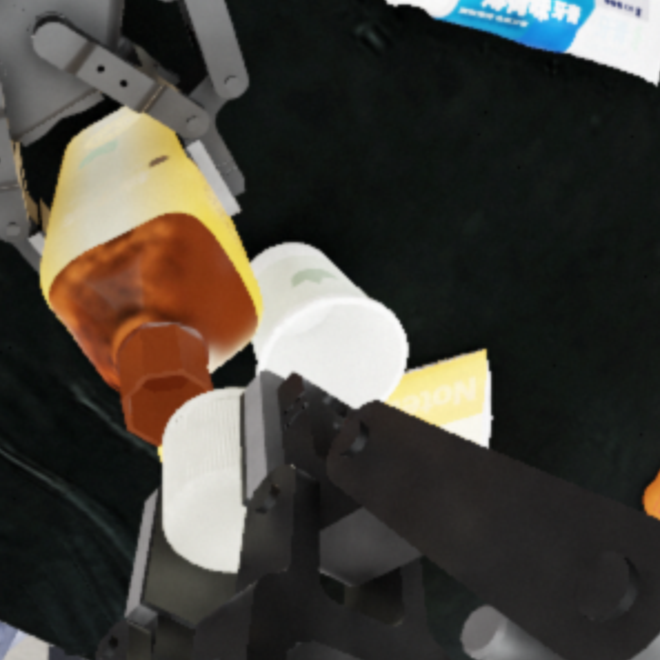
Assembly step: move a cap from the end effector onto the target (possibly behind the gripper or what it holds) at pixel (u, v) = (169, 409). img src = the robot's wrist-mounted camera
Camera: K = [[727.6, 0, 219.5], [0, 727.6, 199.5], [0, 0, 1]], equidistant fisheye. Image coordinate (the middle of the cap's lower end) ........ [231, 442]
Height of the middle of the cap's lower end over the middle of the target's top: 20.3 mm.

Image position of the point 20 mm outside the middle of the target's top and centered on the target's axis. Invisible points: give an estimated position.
[177, 462]

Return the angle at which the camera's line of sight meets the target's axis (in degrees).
36°

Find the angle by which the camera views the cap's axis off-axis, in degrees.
39°

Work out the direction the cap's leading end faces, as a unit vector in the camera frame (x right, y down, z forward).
[-0.06, -0.34, 0.94]

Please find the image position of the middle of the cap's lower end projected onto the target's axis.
[177, 463]

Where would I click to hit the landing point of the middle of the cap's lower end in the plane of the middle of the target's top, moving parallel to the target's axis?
[217, 390]

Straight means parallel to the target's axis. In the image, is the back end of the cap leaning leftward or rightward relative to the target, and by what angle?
Leftward, 5°

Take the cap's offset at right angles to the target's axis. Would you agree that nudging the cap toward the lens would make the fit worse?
Yes

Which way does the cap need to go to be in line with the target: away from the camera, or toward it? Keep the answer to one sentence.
It needs to go away from the camera.
